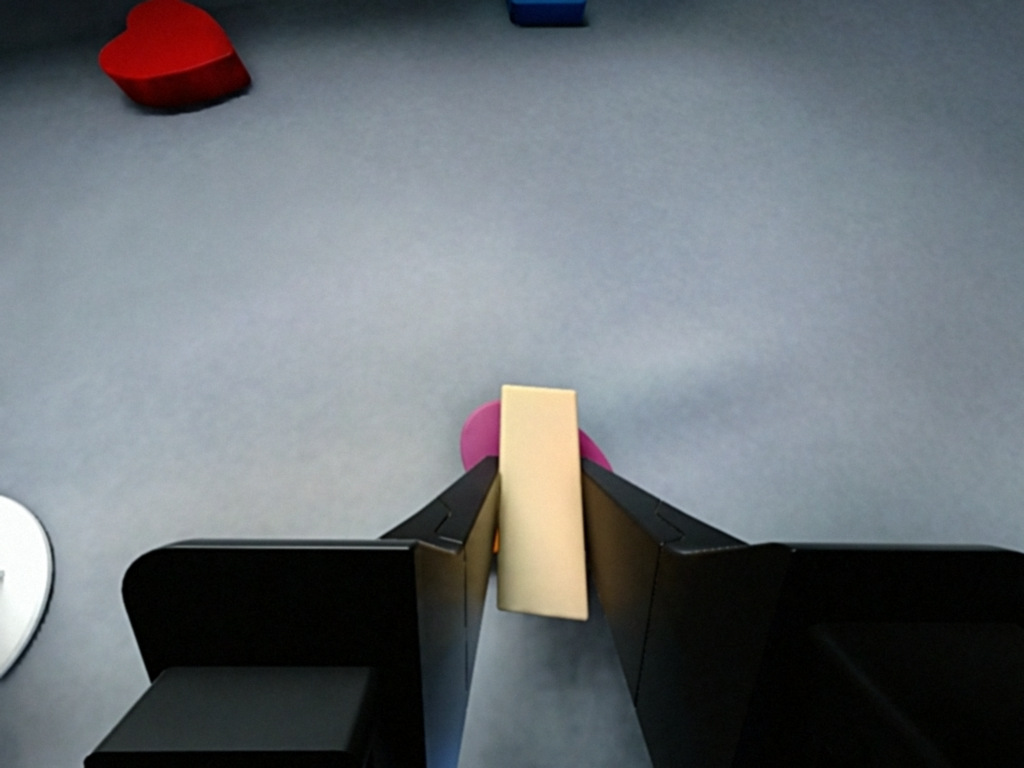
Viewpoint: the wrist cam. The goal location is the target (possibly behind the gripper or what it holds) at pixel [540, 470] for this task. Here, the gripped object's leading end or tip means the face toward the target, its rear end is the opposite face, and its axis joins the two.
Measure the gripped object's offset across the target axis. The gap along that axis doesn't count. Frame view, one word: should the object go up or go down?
up
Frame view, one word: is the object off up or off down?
down
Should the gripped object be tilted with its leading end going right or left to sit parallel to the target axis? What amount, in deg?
1.0° left
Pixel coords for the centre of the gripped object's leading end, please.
[533, 491]
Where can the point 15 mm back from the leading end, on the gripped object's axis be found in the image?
[538, 492]
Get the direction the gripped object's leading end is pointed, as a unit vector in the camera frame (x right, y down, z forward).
[-0.04, 0.27, 0.96]
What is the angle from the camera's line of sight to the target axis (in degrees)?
8.0
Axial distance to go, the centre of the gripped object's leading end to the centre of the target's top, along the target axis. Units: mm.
Hard to tell from nearly end-on: about 0 to 8 mm. A look from the side would settle it.
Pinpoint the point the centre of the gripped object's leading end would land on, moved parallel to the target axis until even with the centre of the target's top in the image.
[533, 491]
